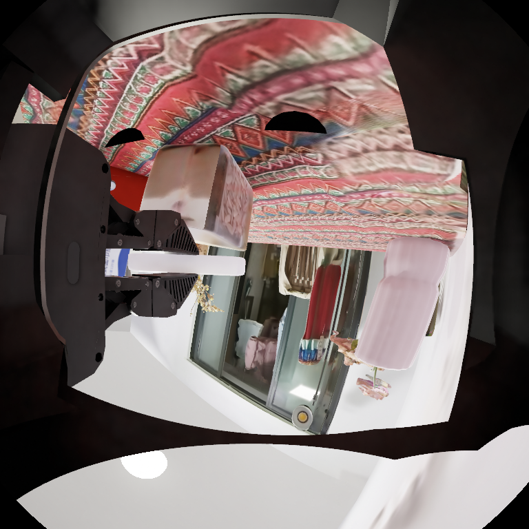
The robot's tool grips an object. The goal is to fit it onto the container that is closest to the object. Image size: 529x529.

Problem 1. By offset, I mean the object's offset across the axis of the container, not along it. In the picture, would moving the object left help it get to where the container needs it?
No

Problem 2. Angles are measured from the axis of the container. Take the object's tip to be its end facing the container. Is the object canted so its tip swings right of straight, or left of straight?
Left

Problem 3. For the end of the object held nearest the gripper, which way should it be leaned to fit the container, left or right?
left

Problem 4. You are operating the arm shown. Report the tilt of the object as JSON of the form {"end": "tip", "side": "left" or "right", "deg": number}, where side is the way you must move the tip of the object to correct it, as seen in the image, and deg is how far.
{"end": "tip", "side": "right", "deg": 9.8}
